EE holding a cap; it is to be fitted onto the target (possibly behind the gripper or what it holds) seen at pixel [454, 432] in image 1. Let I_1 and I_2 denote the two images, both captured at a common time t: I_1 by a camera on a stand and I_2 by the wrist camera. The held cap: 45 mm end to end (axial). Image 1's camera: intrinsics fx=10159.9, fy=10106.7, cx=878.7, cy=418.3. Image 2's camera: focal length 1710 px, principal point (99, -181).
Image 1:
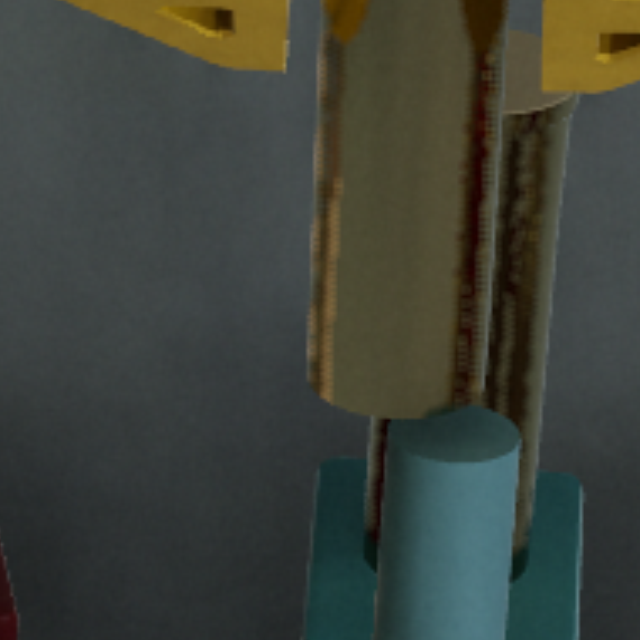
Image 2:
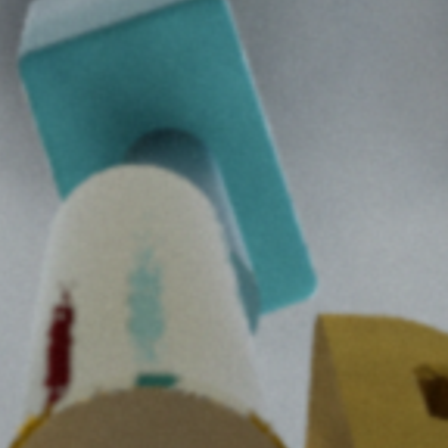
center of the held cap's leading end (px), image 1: (396, 378)
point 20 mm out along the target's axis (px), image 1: (474, 175)
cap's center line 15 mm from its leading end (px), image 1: (405, 187)
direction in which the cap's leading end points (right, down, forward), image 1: [-0.07, 0.89, 0.46]
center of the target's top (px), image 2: (195, 306)
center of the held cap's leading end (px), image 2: (136, 253)
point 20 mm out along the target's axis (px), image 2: (218, 413)
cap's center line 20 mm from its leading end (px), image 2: (141, 353)
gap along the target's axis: 1.8 mm
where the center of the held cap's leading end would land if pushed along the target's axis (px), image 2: (136, 245)
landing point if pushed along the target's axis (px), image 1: (394, 401)
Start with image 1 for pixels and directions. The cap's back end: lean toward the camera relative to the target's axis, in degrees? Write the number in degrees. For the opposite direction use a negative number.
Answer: 0
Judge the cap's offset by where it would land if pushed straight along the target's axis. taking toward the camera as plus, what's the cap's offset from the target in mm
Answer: -4.2 mm
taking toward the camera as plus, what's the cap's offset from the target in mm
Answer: -4.2 mm
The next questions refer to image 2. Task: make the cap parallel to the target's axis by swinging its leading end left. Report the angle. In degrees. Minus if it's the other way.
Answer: 1
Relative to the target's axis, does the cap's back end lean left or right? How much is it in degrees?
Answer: 1° left
